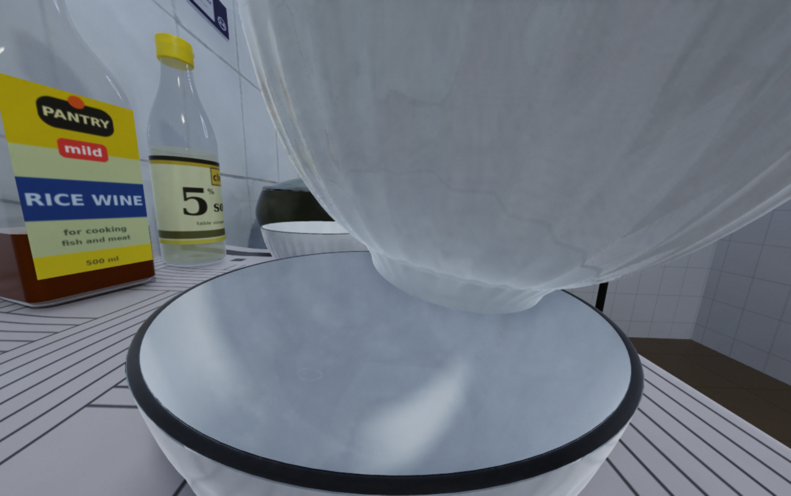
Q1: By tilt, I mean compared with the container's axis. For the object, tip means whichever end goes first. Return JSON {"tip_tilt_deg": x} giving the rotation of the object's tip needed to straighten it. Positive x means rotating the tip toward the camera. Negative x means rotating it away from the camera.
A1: {"tip_tilt_deg": 10.2}
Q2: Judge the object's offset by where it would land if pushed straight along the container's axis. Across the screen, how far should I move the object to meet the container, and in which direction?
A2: 20 mm to the left
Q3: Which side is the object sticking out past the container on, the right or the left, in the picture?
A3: right
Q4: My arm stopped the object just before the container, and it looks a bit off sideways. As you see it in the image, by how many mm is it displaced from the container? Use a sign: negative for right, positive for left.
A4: -20 mm
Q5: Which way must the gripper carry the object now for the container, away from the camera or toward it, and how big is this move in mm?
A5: Toward the camera, 8 mm.
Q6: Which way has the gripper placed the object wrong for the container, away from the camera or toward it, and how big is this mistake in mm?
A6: Away from the camera, 8 mm.
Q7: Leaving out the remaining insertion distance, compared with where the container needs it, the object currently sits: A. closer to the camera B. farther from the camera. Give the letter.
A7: B
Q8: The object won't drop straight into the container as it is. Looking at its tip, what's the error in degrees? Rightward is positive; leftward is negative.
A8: -6.2°
